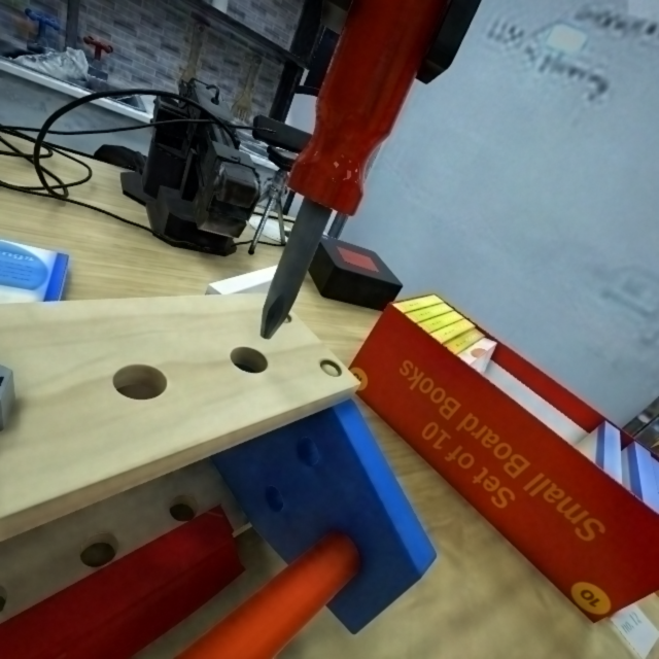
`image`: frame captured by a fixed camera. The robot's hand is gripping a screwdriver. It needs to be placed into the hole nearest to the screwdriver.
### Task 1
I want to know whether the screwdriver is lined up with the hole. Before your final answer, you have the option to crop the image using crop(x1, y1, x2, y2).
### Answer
crop(180, 280, 330, 430)
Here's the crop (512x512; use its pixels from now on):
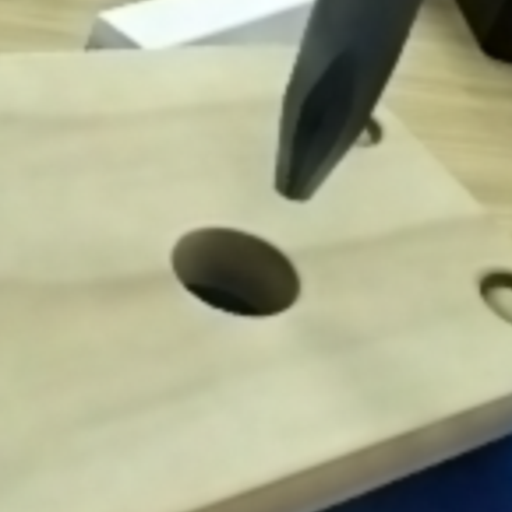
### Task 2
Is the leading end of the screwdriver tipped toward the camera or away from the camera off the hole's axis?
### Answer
Toward
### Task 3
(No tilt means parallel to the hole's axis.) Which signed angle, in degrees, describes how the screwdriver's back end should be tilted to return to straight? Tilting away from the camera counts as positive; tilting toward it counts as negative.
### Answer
-9°
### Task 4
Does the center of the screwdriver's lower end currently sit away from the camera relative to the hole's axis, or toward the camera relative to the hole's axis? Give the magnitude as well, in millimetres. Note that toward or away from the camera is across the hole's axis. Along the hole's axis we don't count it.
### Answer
1.5 mm away
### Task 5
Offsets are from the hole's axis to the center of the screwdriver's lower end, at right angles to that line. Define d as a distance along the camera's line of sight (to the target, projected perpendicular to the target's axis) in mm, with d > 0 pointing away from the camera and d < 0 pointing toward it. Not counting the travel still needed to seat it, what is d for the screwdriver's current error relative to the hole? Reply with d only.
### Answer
1.5
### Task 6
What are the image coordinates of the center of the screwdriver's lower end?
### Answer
(291, 194)
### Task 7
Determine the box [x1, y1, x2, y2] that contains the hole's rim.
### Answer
[173, 226, 299, 315]
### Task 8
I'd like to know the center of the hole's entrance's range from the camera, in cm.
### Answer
14.7 cm
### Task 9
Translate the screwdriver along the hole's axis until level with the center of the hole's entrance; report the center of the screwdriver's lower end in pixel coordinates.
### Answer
(257, 269)
